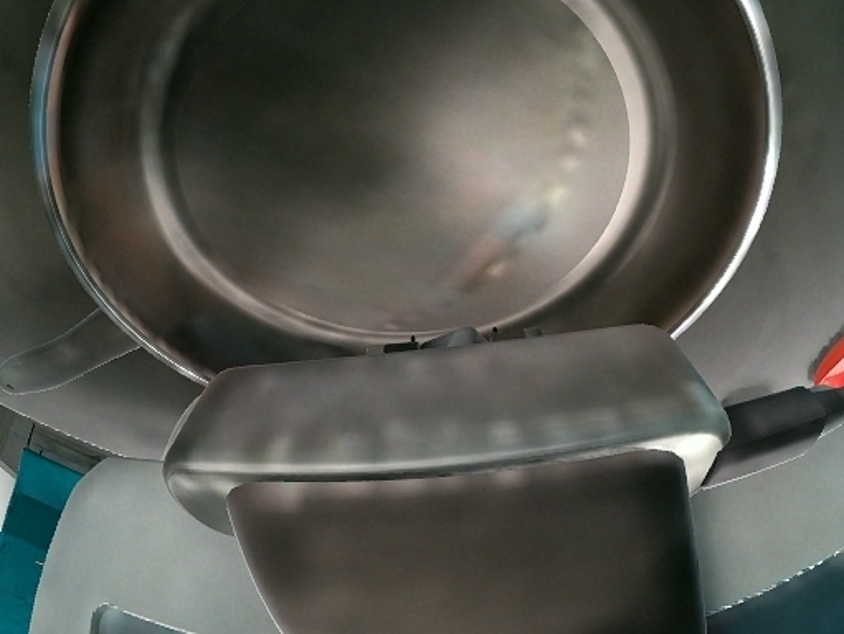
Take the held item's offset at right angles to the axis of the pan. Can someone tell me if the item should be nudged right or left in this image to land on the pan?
It should be nudged left.

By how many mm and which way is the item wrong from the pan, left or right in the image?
14.1 mm right

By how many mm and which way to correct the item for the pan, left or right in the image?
14.1 mm left

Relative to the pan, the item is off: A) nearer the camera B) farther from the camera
B

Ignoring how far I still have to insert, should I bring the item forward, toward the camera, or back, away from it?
I should bring it forward.
